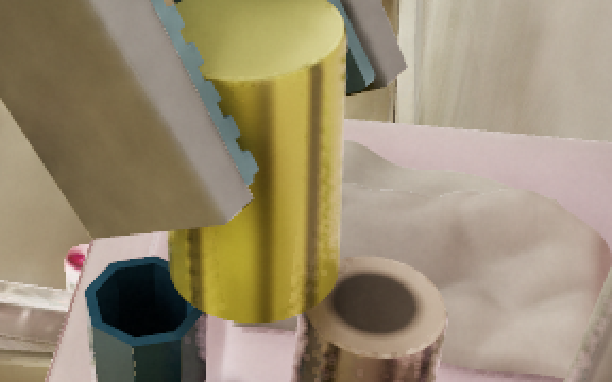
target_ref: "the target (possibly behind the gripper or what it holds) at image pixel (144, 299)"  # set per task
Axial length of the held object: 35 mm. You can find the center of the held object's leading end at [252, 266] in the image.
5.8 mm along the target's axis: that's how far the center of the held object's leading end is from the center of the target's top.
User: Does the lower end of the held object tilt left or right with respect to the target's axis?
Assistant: Right
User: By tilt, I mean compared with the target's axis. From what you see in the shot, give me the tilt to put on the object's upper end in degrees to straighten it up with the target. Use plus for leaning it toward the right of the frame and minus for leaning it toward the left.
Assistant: 3°
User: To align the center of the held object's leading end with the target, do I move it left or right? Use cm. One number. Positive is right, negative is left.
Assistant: -1.38
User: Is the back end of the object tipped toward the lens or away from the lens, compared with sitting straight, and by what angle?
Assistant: Away from the lens, 4°
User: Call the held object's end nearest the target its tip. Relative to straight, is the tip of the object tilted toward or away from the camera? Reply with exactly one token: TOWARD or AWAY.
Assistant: TOWARD
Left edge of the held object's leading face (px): [169, 267]
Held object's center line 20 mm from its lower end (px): [249, 139]
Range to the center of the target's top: 14.8 cm
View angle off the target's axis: 42 deg
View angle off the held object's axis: 47 deg
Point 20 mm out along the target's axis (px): [140, 187]
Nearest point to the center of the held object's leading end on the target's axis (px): [143, 268]
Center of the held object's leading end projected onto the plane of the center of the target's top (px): [251, 297]
